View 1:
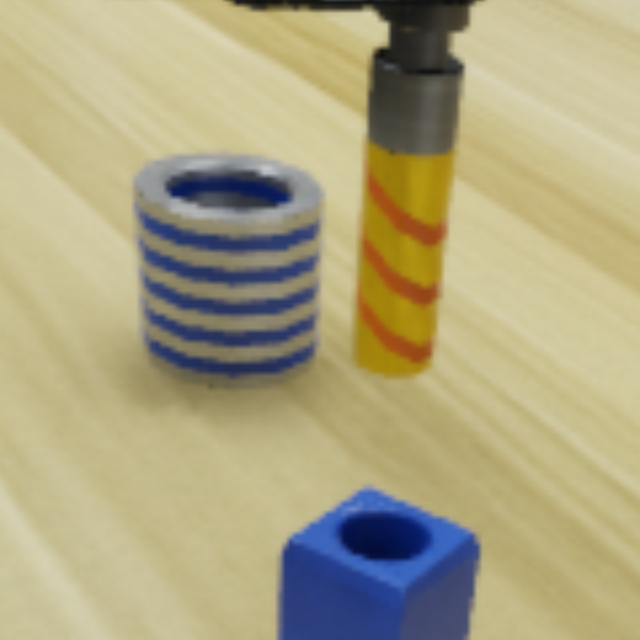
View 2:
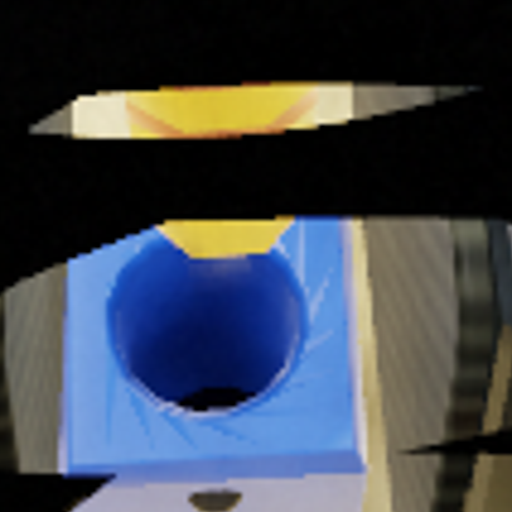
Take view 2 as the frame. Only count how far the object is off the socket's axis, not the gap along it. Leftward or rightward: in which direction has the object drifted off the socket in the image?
Rightward

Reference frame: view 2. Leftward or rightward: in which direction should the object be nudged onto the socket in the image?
Leftward

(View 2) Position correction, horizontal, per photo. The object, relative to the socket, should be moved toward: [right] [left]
Left
